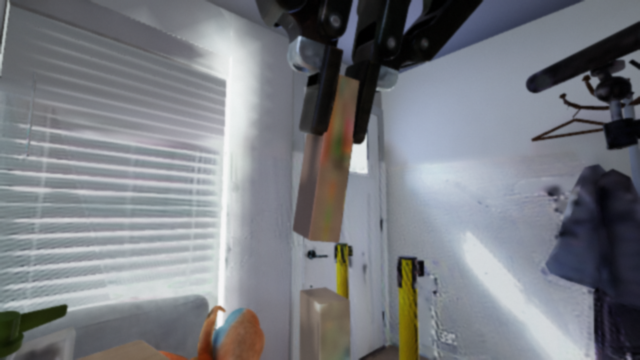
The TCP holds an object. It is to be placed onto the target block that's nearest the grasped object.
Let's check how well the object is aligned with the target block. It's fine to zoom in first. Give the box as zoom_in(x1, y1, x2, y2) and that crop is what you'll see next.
zoom_in(130, 30, 460, 360)
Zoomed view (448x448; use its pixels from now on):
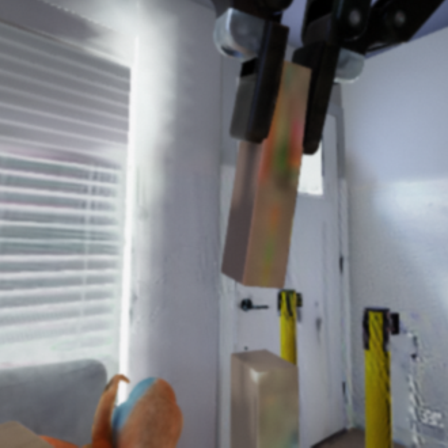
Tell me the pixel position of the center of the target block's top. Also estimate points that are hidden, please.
(262, 359)
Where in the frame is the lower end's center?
(250, 280)
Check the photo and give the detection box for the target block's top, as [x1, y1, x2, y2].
[229, 348, 299, 372]
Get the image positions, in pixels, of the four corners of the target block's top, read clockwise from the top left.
(229, 352), (266, 348), (299, 366), (257, 372)
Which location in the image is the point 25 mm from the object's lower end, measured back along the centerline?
(260, 210)
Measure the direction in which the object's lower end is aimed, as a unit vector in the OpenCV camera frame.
[-0.15, 0.99, -0.05]
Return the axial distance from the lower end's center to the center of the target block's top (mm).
27.2
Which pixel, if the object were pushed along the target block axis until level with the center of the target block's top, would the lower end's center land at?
(250, 360)
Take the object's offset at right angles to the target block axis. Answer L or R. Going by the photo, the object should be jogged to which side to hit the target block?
R
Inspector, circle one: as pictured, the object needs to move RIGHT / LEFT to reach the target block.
Right
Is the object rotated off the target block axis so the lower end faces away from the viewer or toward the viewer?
away
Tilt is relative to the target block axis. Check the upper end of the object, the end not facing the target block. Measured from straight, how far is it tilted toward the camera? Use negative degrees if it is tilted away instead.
3.6°
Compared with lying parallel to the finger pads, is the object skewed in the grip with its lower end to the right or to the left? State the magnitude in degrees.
1.2 deg left
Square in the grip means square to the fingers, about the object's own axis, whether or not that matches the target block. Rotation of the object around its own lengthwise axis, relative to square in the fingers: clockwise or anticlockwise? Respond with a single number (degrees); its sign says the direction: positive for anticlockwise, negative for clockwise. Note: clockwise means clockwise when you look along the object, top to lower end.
-0.6
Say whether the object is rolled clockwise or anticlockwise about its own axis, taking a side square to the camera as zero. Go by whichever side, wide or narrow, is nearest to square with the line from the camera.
anticlockwise
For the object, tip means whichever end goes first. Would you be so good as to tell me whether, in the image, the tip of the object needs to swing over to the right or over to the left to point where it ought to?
It needs to swing 8.7° over to the right.
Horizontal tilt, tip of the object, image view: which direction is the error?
Left
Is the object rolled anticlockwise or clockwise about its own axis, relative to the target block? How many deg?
1.4 deg clockwise
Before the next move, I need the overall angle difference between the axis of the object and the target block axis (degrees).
9.4
